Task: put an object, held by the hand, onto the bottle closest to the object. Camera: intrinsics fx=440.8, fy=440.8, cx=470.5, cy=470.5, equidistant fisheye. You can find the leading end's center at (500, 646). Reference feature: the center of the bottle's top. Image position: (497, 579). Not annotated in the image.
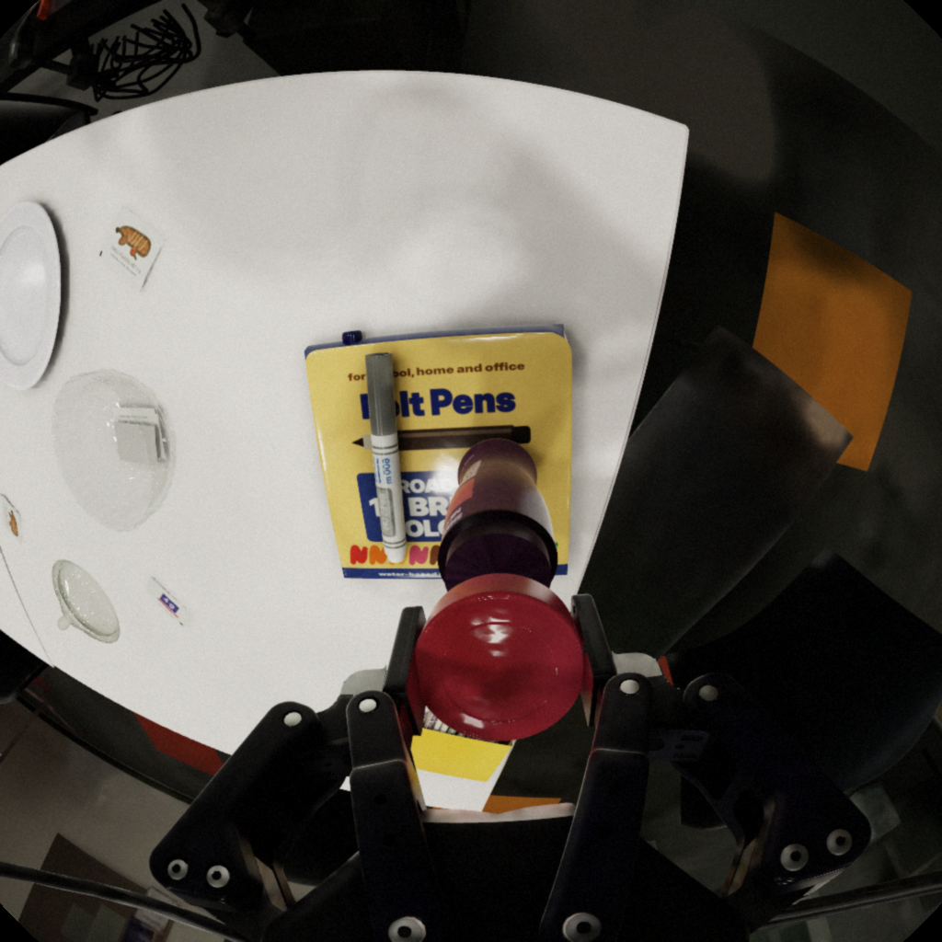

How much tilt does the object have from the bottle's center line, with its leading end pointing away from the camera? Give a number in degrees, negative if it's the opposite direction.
21
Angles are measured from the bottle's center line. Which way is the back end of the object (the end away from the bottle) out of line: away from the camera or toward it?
Toward it
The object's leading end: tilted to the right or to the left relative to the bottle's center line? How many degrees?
1 degree right
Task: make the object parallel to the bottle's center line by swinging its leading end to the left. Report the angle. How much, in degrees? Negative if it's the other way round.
1
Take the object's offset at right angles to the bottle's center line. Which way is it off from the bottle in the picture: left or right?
Right
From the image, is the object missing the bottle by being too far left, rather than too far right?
No
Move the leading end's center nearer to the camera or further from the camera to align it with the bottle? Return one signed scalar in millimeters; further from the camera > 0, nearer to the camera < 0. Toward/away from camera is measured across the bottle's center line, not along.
0
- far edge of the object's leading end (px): (499, 709)
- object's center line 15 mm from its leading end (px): (499, 666)
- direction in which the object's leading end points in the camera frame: [0.08, -0.02, 1.00]
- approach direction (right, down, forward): [0.05, -0.37, 0.93]
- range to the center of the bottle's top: 17.3 cm
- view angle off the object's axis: 24 degrees
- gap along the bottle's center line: 37 mm
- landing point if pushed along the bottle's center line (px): (499, 580)
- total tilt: 21 degrees
